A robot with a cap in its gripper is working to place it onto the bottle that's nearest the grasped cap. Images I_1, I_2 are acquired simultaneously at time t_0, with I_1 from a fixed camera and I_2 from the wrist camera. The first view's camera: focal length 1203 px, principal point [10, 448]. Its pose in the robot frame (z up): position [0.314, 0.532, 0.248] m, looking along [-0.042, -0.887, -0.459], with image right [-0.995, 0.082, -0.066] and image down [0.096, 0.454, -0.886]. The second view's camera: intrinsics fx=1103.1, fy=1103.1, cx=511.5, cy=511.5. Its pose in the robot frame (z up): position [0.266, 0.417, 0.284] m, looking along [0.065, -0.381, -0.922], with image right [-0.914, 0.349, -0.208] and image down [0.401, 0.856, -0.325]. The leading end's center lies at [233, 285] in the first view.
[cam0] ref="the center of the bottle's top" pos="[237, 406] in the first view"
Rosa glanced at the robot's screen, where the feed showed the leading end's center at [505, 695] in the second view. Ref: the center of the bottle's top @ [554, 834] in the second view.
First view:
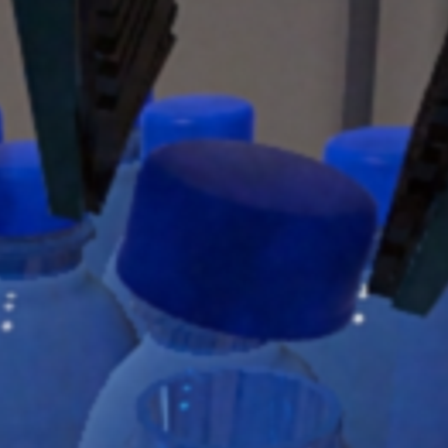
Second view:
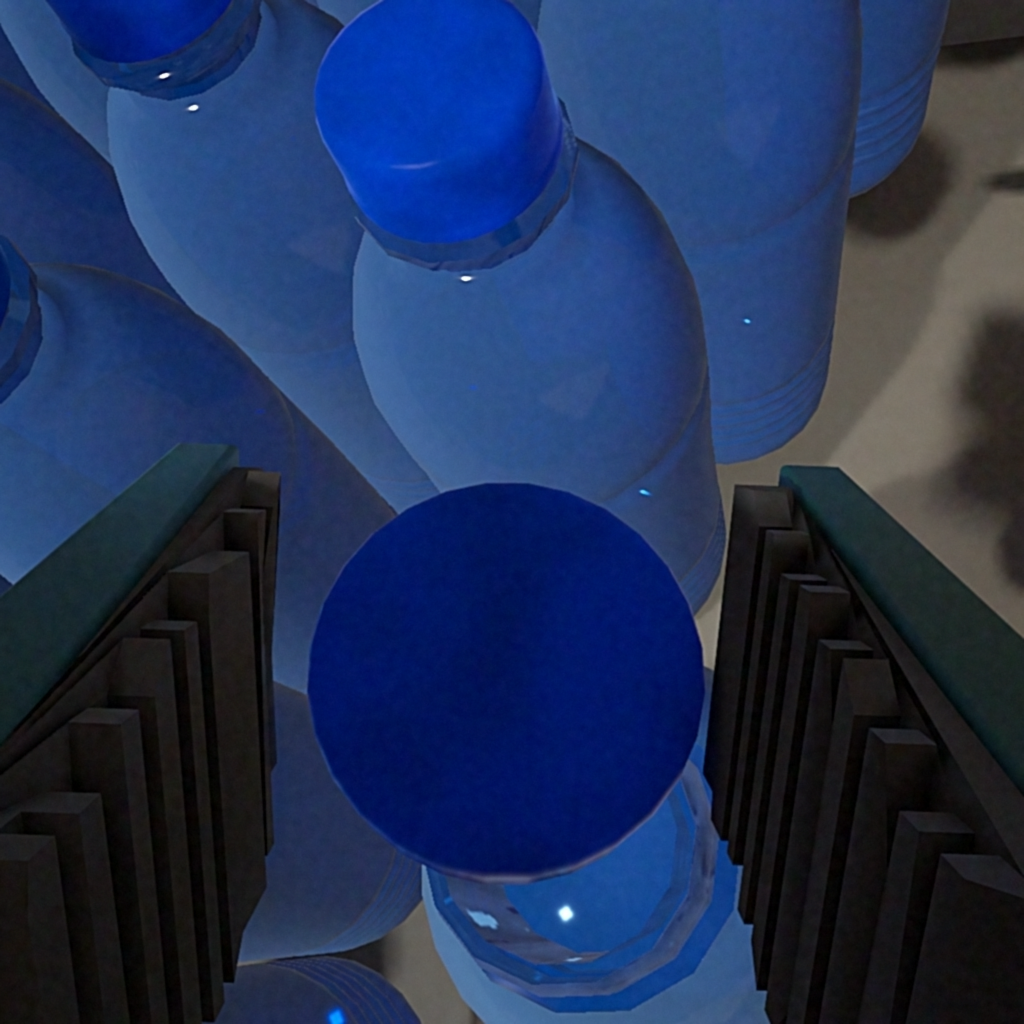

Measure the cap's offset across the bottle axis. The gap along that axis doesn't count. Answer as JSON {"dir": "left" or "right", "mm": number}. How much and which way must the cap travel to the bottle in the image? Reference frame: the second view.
{"dir": "right", "mm": 2}
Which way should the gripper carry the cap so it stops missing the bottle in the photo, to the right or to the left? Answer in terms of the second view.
It should carry it to the right.
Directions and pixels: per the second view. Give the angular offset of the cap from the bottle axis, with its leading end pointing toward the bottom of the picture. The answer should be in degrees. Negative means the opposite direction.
-1
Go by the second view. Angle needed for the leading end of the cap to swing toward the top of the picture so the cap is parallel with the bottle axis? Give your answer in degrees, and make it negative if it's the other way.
-1
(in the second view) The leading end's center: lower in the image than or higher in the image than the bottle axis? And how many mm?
10 mm higher
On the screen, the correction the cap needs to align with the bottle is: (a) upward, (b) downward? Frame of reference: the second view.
(b) downward
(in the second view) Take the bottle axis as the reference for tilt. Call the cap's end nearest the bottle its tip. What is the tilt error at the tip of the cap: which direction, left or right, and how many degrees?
Left, 13°
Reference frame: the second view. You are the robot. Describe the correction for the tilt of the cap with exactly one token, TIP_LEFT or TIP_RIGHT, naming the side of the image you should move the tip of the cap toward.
TIP_RIGHT
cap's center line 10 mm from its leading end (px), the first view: [253, 207]
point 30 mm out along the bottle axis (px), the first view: [243, 153]
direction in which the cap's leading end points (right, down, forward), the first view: [-0.15, 0.84, 0.52]
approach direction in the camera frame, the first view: [0.07, 0.89, 0.46]
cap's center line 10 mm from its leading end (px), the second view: [506, 673]
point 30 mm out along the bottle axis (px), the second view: [471, 807]
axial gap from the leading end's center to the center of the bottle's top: 11 mm
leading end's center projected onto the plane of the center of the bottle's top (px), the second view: [531, 717]
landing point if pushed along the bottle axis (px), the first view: [231, 370]
